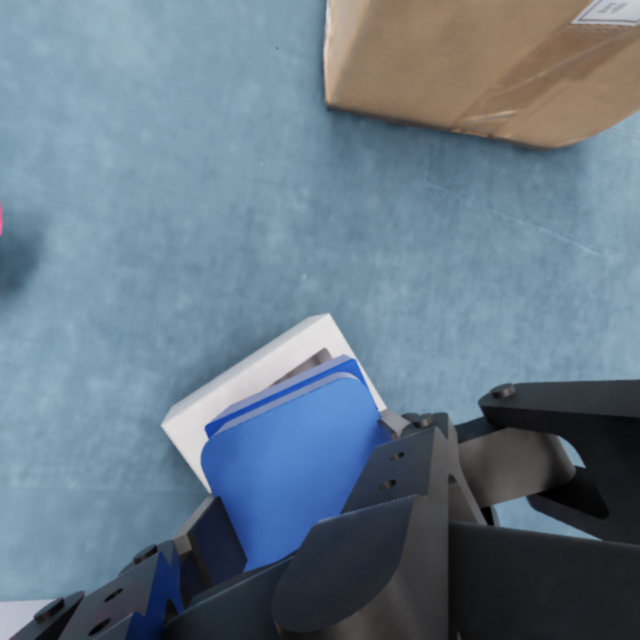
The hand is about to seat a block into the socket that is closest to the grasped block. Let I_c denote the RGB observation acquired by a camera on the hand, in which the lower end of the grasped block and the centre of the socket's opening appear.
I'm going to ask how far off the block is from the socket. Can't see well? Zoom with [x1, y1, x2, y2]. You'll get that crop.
[150, 220, 440, 510]
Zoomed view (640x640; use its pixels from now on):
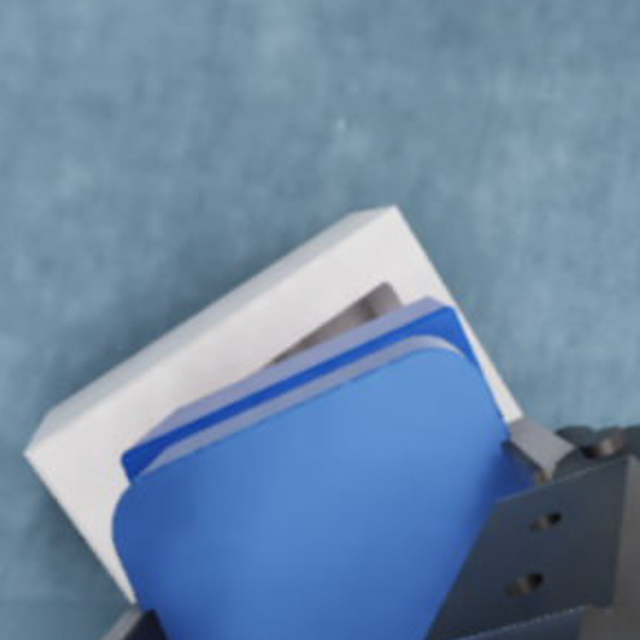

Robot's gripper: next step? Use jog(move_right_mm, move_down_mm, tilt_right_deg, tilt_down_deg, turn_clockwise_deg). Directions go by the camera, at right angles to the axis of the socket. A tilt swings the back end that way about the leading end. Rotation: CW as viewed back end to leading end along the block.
jog(1.6, 0.4, 16, 1, -9)

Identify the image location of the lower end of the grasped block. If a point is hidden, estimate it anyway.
(360, 483)

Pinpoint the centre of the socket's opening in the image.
(349, 466)

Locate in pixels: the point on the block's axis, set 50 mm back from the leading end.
(361, 579)

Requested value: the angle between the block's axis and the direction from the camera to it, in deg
16°

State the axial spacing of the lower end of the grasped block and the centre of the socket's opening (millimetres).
14.5 mm

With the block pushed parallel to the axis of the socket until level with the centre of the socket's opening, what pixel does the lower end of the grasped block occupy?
(343, 465)
